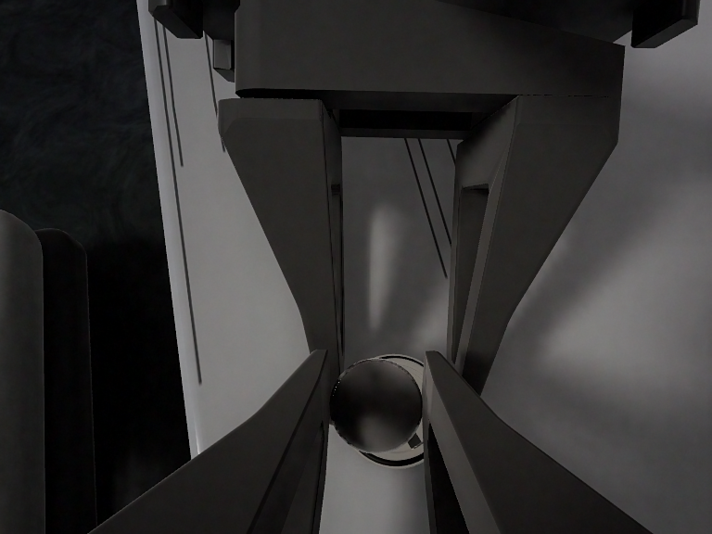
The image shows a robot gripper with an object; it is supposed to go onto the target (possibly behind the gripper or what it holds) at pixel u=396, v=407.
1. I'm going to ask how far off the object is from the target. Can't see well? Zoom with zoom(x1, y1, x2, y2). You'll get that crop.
zoom(200, 244, 490, 534)
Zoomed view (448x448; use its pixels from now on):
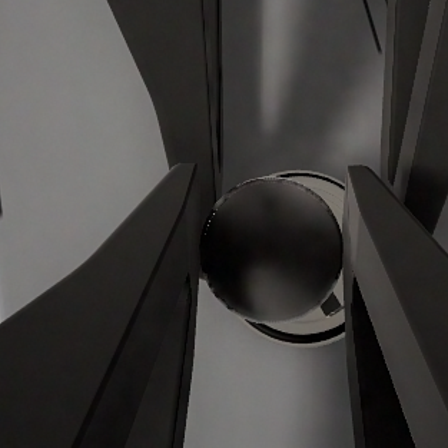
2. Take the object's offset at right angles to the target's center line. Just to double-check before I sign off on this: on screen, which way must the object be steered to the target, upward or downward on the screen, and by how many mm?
Upward, 1.1 mm
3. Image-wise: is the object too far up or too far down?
Too far down
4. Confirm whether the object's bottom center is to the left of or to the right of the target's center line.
left
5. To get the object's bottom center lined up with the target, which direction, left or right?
right
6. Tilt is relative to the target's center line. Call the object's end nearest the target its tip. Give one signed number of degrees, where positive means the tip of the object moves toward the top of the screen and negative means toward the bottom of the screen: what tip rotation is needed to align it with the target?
-16
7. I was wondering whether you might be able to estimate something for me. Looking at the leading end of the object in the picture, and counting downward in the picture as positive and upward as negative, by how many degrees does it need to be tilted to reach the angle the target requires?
+16°
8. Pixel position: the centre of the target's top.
[302, 252]
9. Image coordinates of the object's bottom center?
[271, 247]
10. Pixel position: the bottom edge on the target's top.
[304, 334]
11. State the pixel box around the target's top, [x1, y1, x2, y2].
[226, 175, 379, 333]
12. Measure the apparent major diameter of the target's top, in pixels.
159
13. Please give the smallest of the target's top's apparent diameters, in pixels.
153
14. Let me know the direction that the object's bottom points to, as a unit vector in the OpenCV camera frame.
[0.03, 0.07, 1.00]
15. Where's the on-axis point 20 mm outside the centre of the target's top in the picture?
[311, 239]
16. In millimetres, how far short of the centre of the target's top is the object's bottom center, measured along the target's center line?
Hard to tell when looking along the axis: probably 18 to 33 mm. A side view would settle it.
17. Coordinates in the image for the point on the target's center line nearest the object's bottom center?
[311, 239]
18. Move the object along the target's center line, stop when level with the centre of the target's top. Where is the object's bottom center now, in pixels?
[268, 259]
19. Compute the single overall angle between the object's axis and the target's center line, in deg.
16
